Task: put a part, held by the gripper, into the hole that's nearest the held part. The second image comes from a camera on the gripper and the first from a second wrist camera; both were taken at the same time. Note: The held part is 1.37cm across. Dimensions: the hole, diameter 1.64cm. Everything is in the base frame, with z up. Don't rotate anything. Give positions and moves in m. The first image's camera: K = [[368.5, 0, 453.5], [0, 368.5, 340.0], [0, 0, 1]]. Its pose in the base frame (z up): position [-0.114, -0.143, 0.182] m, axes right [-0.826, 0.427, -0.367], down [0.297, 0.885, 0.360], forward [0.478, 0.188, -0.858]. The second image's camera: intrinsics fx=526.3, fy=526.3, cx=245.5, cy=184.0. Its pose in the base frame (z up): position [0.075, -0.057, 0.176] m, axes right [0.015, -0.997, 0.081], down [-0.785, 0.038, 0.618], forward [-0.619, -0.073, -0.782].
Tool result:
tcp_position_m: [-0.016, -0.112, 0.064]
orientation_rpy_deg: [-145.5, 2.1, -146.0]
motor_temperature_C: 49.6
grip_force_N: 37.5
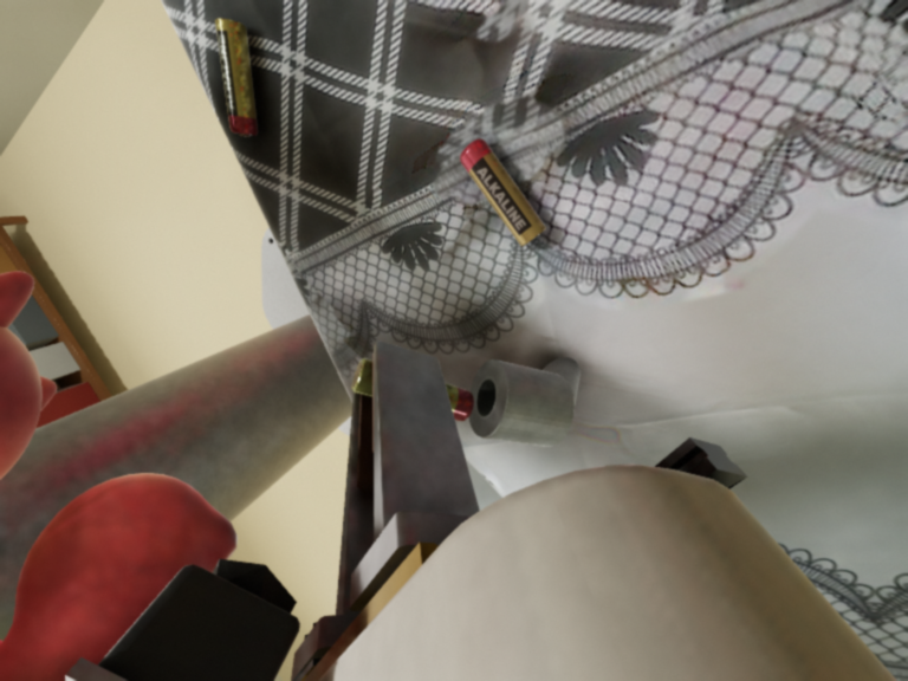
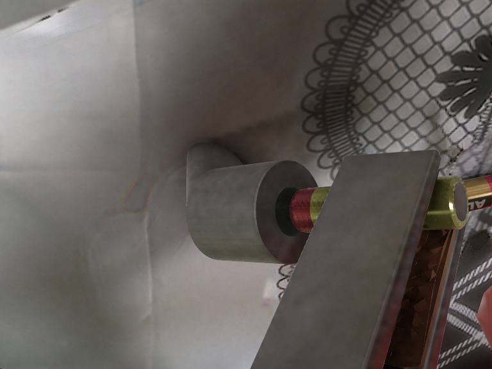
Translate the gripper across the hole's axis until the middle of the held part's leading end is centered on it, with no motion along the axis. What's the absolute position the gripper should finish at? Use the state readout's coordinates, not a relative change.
[-0.018, -0.116, 0.061]
